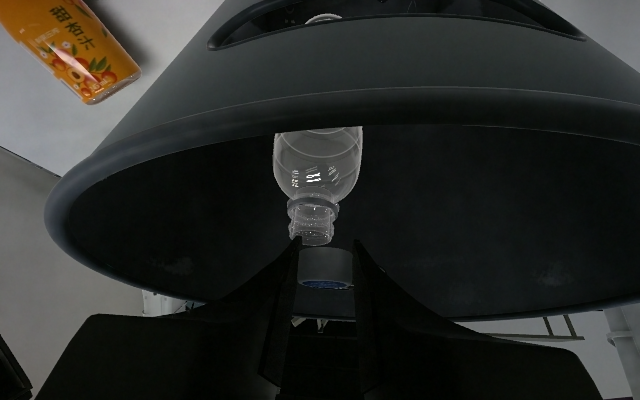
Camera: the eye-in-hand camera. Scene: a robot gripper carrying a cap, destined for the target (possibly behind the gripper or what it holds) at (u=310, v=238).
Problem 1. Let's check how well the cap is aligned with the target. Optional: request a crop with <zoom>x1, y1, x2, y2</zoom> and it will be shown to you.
<zoom>270, 170, 410, 310</zoom>
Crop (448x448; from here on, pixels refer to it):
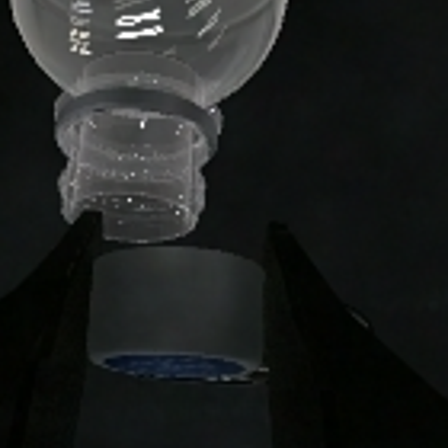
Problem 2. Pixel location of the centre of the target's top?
[129, 219]
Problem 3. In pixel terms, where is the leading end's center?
[177, 271]
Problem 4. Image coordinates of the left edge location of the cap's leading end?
[91, 266]
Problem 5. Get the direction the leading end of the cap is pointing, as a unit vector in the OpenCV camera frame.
[0.05, -0.89, 0.46]
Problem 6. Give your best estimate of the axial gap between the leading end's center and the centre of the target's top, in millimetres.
8.3 mm
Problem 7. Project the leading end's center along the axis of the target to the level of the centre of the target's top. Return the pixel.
[179, 227]
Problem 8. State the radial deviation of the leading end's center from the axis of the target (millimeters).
9.7 mm
